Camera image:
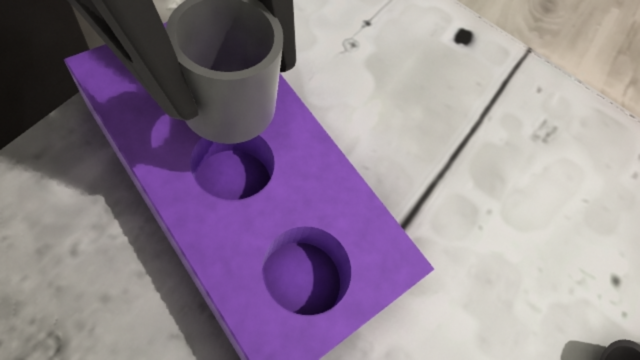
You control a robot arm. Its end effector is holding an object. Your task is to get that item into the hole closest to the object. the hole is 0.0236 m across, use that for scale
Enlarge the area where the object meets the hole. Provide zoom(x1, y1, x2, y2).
zoom(90, 0, 340, 250)
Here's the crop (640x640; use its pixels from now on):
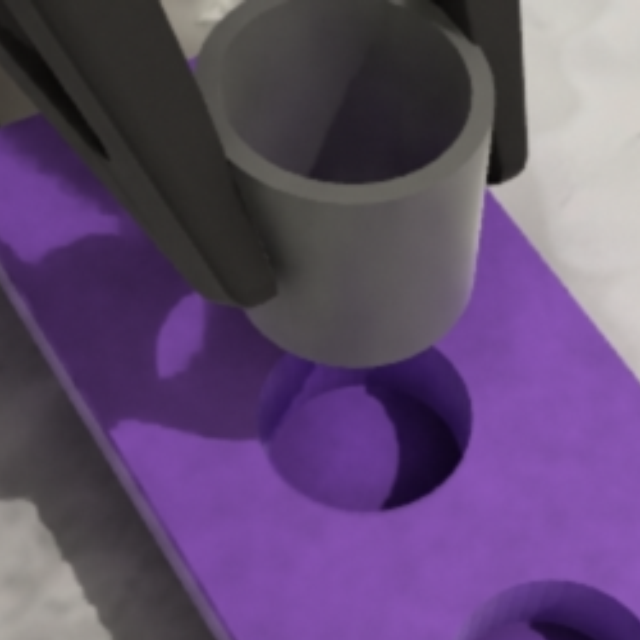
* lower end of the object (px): (354, 264)
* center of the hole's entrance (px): (366, 414)
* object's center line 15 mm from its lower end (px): (350, 161)
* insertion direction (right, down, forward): [-0.17, 0.43, 0.89]
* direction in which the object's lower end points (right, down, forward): [-0.16, 0.43, 0.89]
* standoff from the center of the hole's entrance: 21.5 mm
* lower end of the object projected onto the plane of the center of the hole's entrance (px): (357, 375)
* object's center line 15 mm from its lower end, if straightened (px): (352, 161)

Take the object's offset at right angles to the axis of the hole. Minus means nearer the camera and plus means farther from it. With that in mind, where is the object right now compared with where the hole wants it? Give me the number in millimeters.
+5.0 mm
